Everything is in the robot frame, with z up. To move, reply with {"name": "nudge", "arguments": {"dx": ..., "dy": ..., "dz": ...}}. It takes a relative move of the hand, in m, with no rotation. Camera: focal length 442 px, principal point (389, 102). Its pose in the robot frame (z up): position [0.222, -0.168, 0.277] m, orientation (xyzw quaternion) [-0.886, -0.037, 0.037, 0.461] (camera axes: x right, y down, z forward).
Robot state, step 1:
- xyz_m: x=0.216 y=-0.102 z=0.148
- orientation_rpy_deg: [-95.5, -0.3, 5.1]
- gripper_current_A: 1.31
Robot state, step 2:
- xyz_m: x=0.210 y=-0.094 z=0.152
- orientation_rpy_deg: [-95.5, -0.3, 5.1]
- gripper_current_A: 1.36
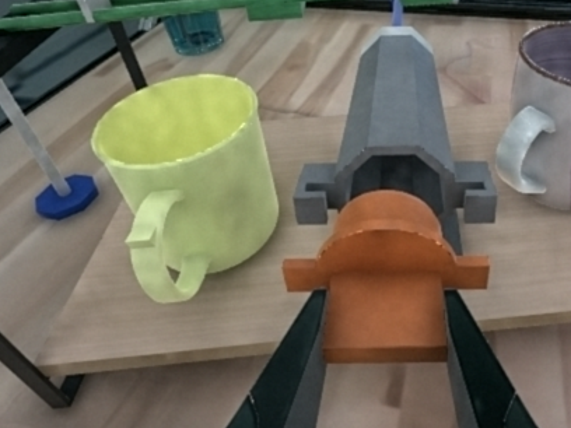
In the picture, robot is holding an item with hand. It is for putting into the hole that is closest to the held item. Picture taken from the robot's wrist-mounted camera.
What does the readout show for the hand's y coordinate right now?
-0.094
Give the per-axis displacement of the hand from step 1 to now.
x=-0.006 y=0.008 z=0.004
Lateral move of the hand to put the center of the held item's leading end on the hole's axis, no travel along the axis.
{"name": "nudge", "arguments": {"dx": 0.003, "dy": 0.000, "dz": -0.003}}
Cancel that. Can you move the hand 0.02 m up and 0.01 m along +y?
{"name": "nudge", "arguments": {"dx": 0.000, "dy": 0.010, "dz": 0.020}}
